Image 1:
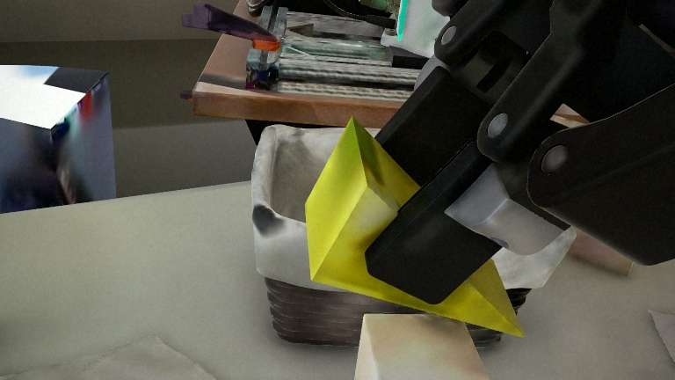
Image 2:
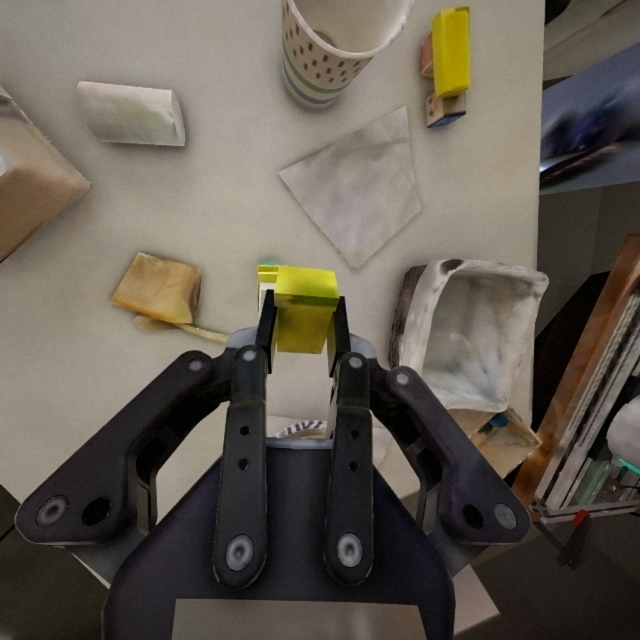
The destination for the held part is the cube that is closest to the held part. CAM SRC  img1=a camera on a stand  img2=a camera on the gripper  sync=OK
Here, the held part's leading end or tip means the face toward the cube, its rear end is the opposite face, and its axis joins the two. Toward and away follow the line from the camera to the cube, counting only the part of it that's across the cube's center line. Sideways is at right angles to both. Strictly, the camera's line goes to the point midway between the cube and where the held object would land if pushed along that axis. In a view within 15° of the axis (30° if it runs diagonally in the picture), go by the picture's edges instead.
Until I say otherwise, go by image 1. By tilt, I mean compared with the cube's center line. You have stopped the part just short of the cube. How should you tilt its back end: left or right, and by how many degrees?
Left, 20.3°
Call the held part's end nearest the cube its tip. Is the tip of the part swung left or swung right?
It's swung left.
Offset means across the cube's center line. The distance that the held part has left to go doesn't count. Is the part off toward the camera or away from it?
away
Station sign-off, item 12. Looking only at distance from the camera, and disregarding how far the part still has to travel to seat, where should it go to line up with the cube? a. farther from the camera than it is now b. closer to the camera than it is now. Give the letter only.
b
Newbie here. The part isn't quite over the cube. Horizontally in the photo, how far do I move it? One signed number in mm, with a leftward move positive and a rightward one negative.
-7 mm
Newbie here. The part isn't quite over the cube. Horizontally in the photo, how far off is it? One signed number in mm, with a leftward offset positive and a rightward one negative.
+7 mm
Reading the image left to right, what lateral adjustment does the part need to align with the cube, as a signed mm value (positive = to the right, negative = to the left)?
+7 mm
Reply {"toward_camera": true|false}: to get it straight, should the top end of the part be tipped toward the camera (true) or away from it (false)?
{"toward_camera": false}
